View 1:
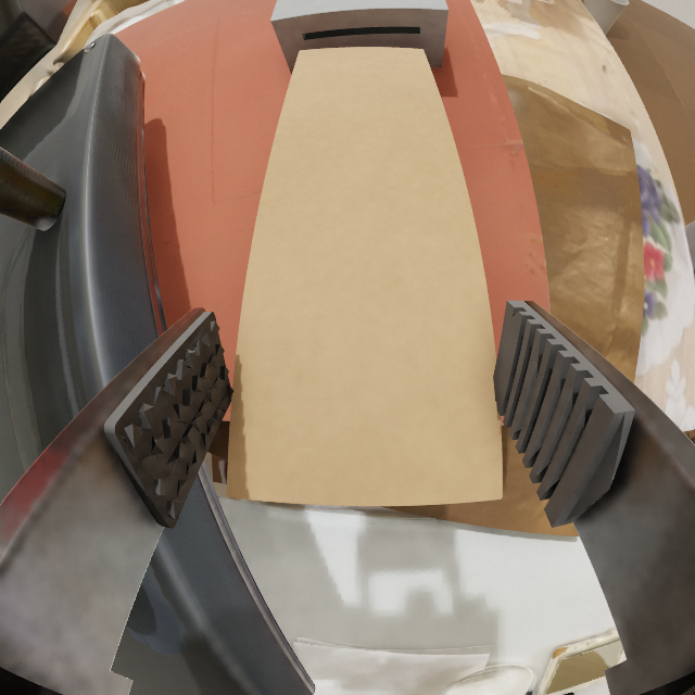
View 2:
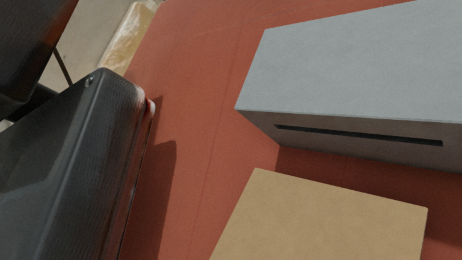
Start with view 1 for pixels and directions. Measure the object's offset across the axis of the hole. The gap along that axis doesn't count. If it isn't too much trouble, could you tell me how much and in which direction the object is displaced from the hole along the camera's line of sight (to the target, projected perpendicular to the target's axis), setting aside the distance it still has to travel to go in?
3 mm toward the camera
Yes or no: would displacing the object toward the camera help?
No
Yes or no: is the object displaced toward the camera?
Yes
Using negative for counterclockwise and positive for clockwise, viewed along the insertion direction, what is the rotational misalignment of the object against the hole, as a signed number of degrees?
+4°
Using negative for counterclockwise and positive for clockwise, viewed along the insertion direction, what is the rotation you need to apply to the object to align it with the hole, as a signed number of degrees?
-4°
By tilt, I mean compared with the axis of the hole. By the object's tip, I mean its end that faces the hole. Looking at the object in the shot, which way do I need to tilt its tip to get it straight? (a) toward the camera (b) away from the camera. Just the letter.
a
